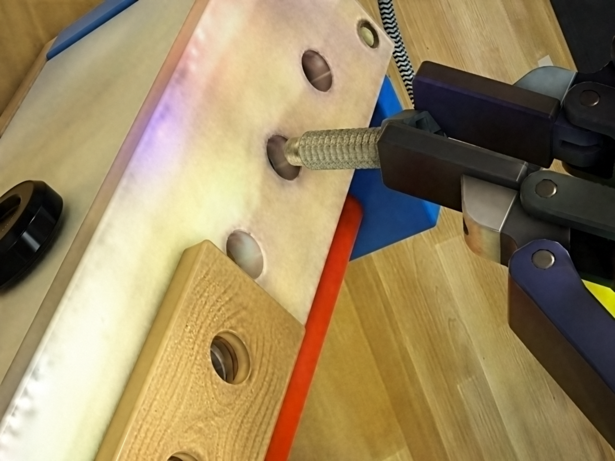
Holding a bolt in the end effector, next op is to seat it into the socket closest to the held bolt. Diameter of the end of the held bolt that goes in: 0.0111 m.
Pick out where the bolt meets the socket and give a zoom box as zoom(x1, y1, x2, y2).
zoom(240, 10, 420, 190)
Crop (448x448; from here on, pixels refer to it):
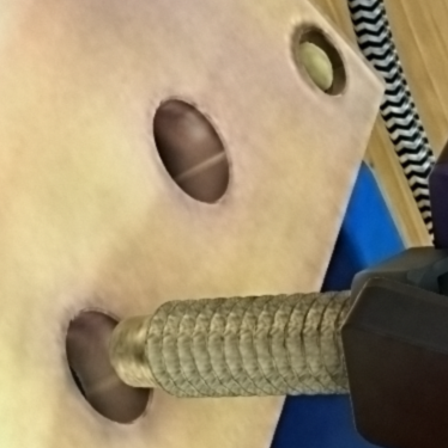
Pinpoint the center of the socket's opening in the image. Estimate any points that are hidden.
(109, 365)
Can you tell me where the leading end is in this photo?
(131, 351)
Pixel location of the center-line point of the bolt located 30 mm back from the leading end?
(320, 342)
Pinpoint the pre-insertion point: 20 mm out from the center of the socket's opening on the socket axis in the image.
(234, 304)
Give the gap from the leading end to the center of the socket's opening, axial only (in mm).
4.2 mm
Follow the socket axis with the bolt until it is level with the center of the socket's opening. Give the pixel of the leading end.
(105, 364)
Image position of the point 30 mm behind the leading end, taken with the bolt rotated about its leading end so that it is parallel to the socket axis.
(324, 255)
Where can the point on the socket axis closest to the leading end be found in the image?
(135, 352)
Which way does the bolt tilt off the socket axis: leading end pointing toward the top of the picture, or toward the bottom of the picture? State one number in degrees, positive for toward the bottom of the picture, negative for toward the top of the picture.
-16
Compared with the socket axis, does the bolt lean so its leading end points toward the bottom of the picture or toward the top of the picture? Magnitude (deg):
Up, 16°
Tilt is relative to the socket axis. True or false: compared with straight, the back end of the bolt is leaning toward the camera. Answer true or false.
true
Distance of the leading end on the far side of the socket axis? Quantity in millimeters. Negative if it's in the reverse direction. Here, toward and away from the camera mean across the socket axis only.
-0.6
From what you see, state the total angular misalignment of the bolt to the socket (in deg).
20°
